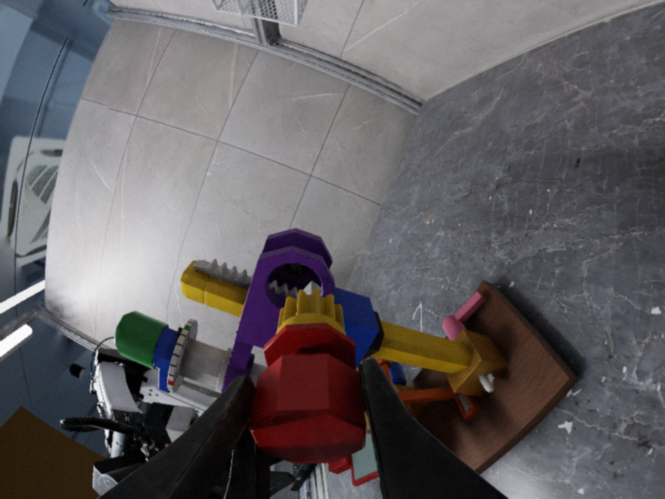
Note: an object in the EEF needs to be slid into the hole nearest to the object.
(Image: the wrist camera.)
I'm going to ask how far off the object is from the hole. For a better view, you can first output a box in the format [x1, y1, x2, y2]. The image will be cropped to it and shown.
[270, 210, 390, 330]
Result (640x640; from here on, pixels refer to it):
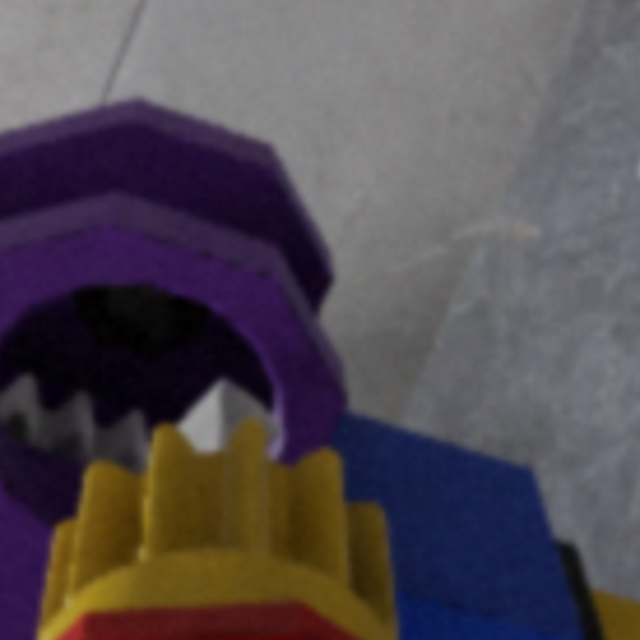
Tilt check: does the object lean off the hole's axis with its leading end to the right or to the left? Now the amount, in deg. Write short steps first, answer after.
Leading end at (227, 405)
30 mm back along its center line: (221, 612)
If it were straight, that would be at (227, 598)
The difference has a component of 5.7 px to the left
At about 13.11 px/mm, that's 5.7 / 13.11 = 0.4 mm
Its rear end leans asin(0.4 / 30) = 1° that way, so its leading end points to the right
Answer: Right, 1°
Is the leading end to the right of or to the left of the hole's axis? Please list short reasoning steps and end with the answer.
Leading end at (227, 405), hole at (143, 294)
Gap along the axis ≈ 32.3 mm
Pushed straight in, it lands at (227, 259)
Its miss has a component of 82.0 px to the right
Scale that way ≈ 9.08 px/mm
Offset = 82.0 / 9.08 = 9.0 mm
Answer: Right
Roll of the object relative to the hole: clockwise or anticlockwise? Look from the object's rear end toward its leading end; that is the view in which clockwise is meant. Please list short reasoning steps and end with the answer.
Across its leading end, its midline runs from (205, 389) to (249, 421)
Matched to the hole, that would run from (200, 395) to (254, 414)
So it's rolled about 19° clockwise
Answer: Clockwise
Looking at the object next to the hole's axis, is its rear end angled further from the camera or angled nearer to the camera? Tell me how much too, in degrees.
Further, 3°
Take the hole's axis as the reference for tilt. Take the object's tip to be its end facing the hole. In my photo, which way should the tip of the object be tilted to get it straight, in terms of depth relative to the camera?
Away from the camera
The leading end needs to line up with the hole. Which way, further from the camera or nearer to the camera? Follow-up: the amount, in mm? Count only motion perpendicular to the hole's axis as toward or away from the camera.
Further, 4.8 mm
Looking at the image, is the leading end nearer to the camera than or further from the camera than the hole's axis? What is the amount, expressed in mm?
Nearer, 4.8 mm
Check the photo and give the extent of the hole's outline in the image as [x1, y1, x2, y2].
[100, 254, 187, 333]
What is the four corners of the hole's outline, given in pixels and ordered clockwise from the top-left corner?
(123, 254), (187, 277), (163, 333), (100, 311)
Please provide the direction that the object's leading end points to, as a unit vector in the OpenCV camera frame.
[-0.04, -0.43, 0.90]
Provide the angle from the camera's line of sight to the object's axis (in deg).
32°
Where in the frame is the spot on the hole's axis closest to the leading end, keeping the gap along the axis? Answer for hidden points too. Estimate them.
(127, 444)
